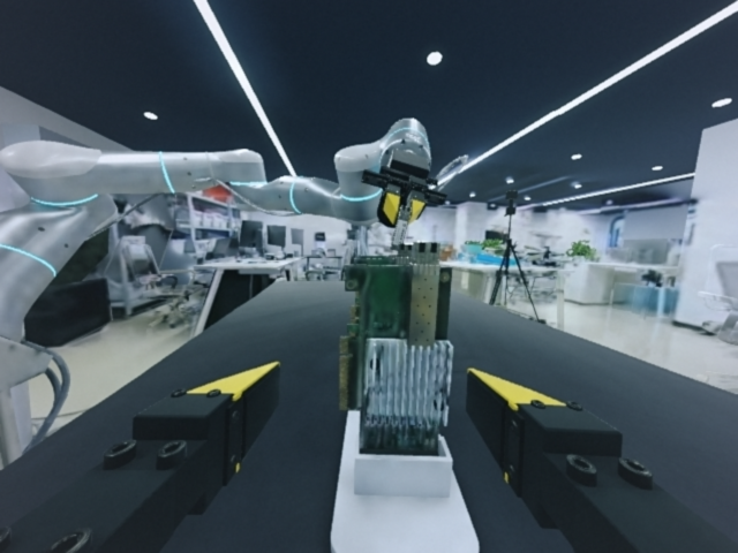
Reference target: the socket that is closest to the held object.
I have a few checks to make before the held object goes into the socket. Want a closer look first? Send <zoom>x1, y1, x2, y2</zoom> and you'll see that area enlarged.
<zoom>330, 170, 450, 290</zoom>
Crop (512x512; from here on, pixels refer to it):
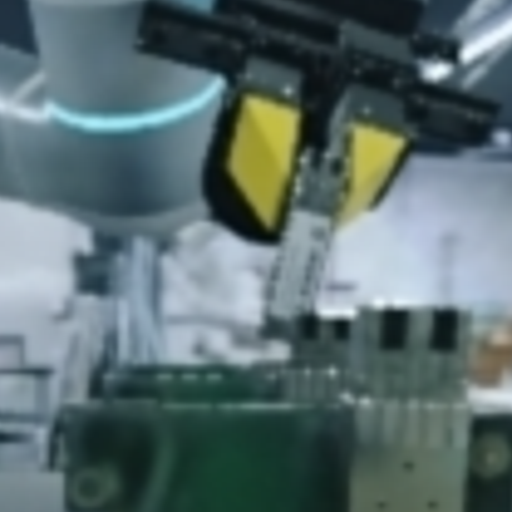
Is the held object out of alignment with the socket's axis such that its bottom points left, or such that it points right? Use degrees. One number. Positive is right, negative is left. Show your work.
Bottom at (279, 343)
50 mm back along its center line: (320, 181)
If it were straight, that would be at (286, 164)
The difference has a component of 35.8 px right
At about 3.53 px/mm, that's 35.8 / 3.53 = 10.1 mm
Its top leans asin(10.1 / 50) = 12° that way, so its bottom points left
=> -12
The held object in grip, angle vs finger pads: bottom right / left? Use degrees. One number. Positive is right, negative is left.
0
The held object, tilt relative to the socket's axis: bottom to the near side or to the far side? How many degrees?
near side, 16°
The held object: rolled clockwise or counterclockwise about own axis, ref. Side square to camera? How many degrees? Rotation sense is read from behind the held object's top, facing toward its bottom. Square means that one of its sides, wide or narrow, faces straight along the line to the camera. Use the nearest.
Can't tell exactly from this view: probably between 9° clockwise and 39° counterclockwise. I'd look again from closer, or from another side.
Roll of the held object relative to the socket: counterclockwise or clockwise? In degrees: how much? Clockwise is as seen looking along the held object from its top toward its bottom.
Unclear from this view: probably between 22° clockwise and 26° counterclockwise. I'd look again from closer, or from another side.
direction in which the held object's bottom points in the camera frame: [-0.25, 0.96, -0.12]
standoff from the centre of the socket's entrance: 4.4 mm
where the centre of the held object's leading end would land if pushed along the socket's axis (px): (278, 359)
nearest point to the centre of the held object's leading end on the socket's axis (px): (281, 344)
